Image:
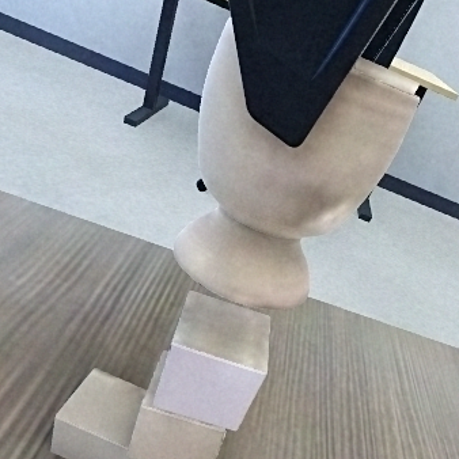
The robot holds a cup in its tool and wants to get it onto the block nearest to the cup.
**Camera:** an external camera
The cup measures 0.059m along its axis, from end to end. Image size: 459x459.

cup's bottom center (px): [241, 269]
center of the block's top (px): [227, 327]
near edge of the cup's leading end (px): [227, 300]
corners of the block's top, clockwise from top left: [190, 287], [272, 315], [269, 373], [171, 341]
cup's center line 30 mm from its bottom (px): [280, 169]
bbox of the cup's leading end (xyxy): [172, 234, 306, 311]
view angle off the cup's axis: 65.3°
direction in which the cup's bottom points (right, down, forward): [-0.34, 0.79, 0.52]
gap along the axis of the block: 20.7 mm
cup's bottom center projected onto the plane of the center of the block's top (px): [220, 322]
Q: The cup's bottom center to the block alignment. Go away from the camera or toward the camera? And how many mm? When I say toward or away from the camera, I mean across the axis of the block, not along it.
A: toward, 1.0 mm
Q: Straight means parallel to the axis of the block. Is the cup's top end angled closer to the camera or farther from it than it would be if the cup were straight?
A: It's angled farther from the camera.
